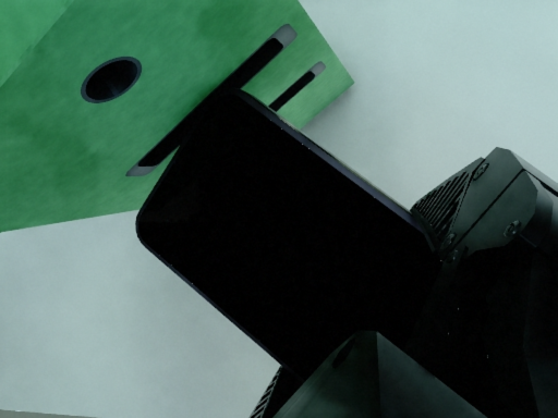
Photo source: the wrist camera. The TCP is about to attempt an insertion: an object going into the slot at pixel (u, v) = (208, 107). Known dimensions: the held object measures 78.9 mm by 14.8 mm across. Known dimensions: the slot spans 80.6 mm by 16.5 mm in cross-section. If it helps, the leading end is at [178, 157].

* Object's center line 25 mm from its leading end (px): [222, 192]
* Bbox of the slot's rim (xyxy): [134, 35, 285, 166]
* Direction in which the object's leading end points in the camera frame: [-0.77, -0.61, 0.17]
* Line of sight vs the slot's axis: 68.5°
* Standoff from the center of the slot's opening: 9.7 mm
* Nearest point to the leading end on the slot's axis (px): [221, 125]
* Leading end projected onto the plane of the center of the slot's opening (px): [165, 139]

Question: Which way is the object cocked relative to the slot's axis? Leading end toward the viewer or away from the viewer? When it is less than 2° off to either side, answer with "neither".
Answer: Away

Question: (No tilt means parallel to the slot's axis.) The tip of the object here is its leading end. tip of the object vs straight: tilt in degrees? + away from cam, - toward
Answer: +5.4°

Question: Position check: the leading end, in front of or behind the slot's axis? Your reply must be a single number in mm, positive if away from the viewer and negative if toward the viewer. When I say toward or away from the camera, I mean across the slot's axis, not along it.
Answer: 1.4

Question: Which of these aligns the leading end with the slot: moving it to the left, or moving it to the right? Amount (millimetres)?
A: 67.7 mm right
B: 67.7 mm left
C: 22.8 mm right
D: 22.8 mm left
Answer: C

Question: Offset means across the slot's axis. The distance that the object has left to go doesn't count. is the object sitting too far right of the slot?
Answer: no

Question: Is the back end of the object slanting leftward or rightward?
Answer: It slants rightward.

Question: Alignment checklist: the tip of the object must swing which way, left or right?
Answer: right
